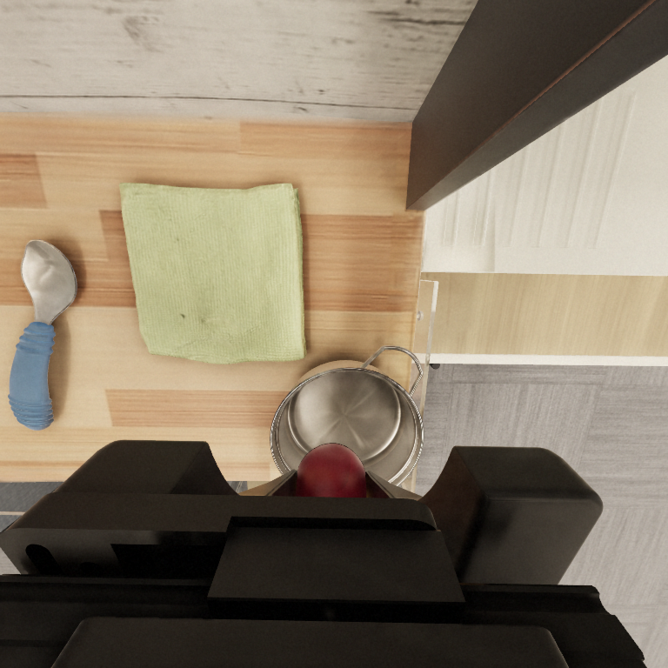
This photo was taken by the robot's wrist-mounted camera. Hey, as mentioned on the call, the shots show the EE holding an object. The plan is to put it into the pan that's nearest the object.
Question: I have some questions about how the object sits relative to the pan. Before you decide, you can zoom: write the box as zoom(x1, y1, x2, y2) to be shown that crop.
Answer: zoom(140, 280, 500, 640)
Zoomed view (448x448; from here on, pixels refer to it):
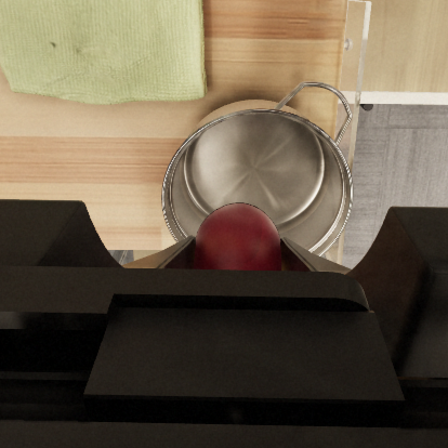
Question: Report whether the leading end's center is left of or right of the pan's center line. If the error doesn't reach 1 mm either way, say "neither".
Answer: Left
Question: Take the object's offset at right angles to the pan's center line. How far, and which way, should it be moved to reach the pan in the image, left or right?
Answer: 11.2 mm right
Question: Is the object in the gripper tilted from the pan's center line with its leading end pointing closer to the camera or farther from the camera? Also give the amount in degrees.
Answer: 13 deg farther
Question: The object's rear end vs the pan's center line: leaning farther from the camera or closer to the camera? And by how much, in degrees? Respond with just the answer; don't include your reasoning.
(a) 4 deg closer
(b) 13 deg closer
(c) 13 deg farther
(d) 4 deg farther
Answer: b
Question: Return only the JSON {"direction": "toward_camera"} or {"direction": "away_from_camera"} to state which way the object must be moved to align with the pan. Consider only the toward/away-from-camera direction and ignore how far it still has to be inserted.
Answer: {"direction": "toward_camera"}
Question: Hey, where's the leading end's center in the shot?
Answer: (237, 245)
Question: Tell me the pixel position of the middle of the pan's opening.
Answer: (257, 200)
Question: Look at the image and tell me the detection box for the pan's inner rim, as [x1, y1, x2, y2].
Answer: [164, 112, 349, 277]
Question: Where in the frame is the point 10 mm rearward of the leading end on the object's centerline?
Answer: (237, 258)
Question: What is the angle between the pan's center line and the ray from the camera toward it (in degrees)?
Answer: 36
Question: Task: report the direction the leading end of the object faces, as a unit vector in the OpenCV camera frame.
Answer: [0.00, -0.01, 1.00]
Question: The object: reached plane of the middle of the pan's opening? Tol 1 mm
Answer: No
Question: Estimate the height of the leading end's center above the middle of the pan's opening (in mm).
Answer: 11.5
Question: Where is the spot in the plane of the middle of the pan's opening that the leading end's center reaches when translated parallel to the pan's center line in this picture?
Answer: (237, 228)
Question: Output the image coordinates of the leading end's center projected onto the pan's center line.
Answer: (259, 216)
